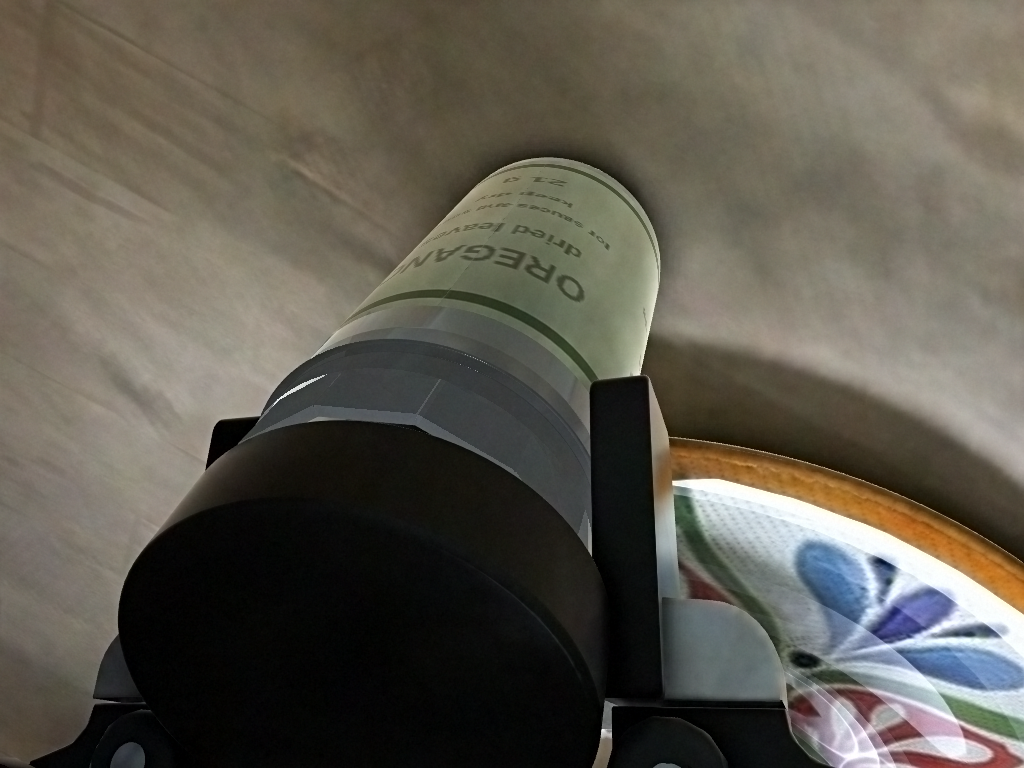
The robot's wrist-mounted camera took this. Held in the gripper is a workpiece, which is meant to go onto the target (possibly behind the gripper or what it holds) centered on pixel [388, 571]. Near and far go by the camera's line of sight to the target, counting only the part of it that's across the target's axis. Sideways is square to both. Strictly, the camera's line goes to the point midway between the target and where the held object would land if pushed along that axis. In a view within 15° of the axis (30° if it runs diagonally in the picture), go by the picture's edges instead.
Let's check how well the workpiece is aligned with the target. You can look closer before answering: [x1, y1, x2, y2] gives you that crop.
[50, 148, 670, 768]
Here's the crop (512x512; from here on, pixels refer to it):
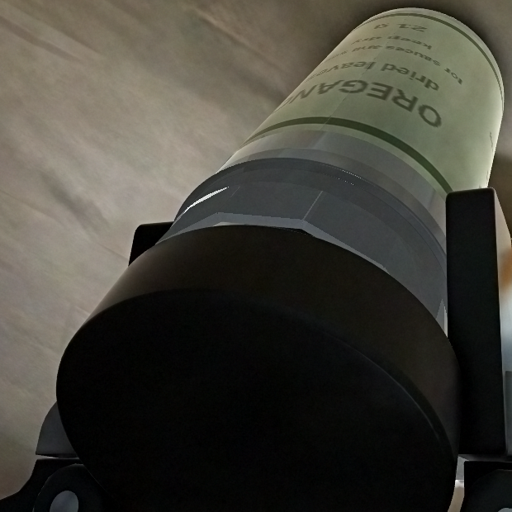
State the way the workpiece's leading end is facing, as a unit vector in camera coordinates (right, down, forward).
[0.18, -0.51, 0.84]
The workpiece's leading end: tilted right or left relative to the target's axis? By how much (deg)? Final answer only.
Left, 4°
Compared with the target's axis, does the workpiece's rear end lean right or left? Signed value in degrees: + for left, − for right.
-4
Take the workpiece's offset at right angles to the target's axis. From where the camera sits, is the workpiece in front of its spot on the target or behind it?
behind
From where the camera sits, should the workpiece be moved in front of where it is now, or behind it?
in front
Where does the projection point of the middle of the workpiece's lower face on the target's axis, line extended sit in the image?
x=272, y=362
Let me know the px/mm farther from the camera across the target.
5.1
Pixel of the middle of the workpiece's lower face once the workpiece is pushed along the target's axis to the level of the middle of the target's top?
x=286, y=363
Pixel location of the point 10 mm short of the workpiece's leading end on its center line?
x=256, y=433
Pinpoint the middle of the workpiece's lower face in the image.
x=280, y=375
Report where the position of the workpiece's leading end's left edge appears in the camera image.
x=111, y=297
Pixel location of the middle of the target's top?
x=279, y=350
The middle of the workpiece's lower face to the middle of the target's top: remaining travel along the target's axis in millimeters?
3 mm
